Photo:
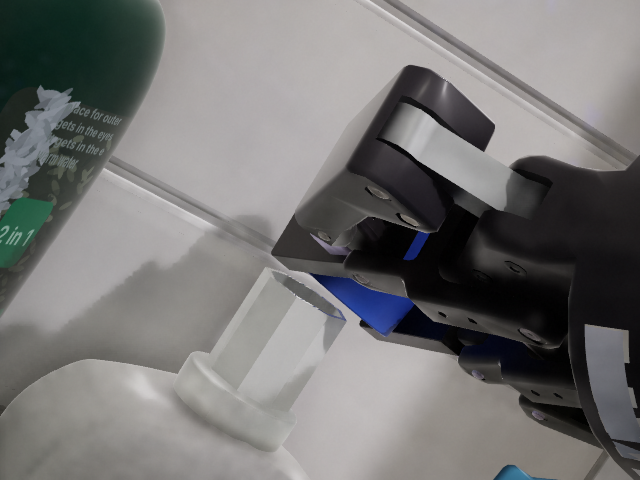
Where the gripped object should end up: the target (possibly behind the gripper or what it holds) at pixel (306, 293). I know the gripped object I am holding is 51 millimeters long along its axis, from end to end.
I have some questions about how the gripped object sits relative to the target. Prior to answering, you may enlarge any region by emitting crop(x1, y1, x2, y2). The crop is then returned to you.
crop(200, 180, 420, 400)
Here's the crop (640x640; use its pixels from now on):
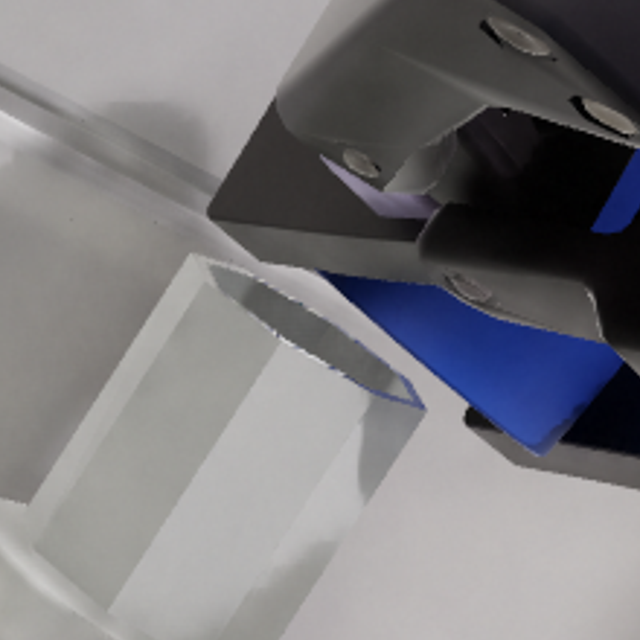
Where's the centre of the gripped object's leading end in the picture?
(412, 349)
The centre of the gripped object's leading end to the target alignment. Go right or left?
Left
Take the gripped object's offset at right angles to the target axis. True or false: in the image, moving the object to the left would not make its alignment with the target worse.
True
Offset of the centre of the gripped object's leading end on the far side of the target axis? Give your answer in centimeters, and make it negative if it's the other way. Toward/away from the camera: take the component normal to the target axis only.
0.24
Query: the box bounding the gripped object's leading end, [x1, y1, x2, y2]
[283, 238, 543, 460]
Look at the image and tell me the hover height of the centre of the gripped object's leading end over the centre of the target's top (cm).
0.33
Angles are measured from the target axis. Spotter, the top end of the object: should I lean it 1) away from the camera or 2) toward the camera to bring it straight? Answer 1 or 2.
2
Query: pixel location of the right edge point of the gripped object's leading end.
(545, 461)
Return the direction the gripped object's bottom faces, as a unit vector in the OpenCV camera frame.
[-0.65, 0.76, 0.02]
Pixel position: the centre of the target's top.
(308, 330)
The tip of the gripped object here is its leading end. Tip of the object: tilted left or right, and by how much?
Left by 7°
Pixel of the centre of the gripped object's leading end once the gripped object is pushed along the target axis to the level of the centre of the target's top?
(392, 379)
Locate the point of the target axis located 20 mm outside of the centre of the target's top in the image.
(432, 140)
